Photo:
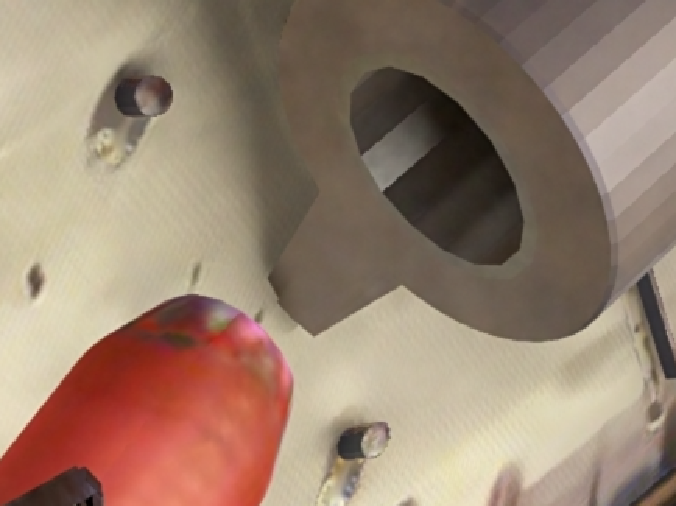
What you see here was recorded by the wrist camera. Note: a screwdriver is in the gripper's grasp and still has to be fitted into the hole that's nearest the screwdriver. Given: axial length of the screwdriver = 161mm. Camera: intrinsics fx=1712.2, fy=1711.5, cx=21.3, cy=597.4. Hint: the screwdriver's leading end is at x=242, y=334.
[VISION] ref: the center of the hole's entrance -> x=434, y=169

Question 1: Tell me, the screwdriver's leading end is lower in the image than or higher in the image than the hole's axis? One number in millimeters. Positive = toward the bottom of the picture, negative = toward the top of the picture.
0

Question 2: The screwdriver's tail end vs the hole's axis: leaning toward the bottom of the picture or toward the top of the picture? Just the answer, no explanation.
Down

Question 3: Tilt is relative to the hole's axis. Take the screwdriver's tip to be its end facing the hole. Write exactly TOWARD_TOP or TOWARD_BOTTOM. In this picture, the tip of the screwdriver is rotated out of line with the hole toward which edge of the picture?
TOWARD_TOP

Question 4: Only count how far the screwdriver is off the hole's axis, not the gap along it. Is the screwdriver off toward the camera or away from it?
toward

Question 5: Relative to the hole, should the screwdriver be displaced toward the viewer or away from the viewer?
Away from the viewer
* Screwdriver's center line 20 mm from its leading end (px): x=125, y=486
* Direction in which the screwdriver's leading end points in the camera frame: [0.60, -0.78, 0.17]

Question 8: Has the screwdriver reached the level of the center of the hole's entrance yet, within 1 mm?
No
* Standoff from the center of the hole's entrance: 31 mm
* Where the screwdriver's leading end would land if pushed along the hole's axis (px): x=447, y=156
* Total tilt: 11 degrees
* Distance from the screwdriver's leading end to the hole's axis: 4 mm
